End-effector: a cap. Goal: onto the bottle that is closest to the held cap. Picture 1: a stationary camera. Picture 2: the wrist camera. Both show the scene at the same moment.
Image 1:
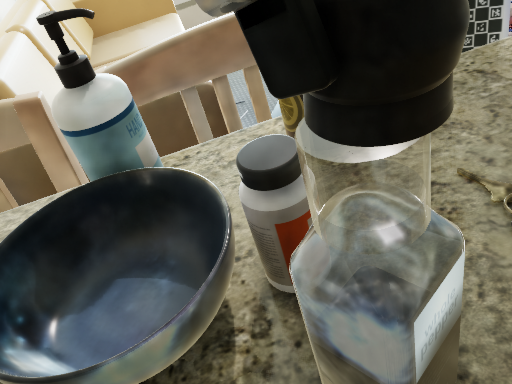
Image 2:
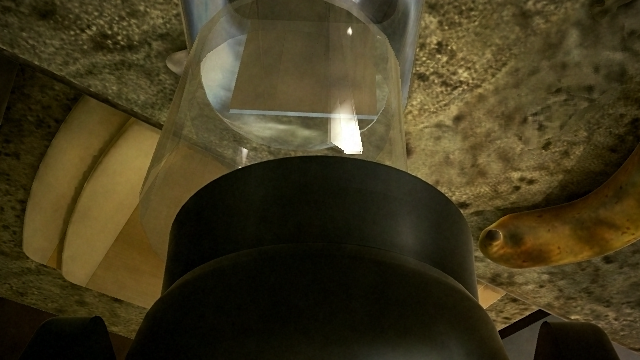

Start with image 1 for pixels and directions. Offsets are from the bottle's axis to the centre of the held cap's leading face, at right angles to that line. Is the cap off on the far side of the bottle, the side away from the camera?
Yes

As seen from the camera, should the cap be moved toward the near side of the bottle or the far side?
near

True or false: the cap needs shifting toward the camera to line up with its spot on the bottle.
True

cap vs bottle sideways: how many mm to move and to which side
5.7 mm, left

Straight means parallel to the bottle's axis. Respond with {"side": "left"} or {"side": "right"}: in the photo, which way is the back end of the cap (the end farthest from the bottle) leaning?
{"side": "right"}

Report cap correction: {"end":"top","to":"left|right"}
{"end":"top","to":"left"}

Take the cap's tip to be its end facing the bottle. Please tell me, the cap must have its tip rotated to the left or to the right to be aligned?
To the right.
